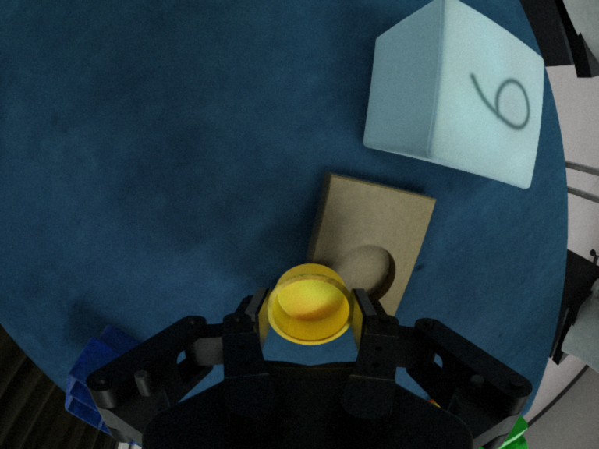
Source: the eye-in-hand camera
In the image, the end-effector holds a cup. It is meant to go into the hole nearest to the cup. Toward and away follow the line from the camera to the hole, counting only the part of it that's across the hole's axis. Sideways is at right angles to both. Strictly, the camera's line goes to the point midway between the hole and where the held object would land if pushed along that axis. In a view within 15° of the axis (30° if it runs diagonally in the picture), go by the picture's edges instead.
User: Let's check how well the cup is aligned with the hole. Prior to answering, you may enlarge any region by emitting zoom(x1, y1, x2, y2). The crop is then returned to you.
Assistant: zoom(140, 109, 480, 449)
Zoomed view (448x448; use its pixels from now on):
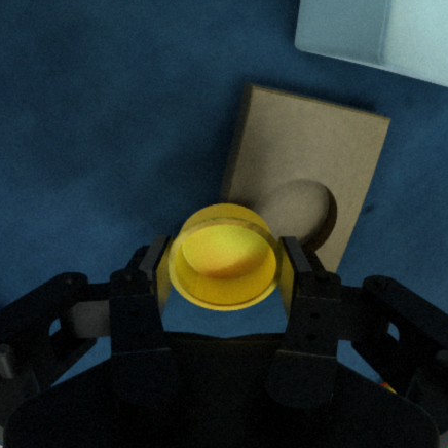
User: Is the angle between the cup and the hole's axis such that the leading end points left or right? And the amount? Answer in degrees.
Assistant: right, 9.1°
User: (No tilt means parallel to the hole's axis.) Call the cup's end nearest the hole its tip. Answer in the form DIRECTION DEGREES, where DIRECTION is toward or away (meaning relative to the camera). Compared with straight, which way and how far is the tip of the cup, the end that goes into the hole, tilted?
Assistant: away 4.9
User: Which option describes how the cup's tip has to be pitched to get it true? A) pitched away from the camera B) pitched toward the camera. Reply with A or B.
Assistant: B
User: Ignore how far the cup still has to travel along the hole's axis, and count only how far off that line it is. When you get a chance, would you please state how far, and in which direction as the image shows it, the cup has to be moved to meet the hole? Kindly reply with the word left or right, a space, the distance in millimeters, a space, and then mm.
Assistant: right 32.8 mm
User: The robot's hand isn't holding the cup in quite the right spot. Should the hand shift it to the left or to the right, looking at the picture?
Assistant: It should shift it to the right.
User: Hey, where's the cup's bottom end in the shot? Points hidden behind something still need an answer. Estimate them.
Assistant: (225, 244)
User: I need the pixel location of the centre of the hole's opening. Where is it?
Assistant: (294, 222)
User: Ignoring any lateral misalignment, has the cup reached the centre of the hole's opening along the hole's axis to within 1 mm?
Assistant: no
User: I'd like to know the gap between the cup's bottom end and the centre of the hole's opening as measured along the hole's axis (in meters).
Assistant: 0.0086 m
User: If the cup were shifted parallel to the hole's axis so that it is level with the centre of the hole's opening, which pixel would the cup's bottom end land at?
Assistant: (222, 234)
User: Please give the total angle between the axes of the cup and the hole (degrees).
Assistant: 10.3°
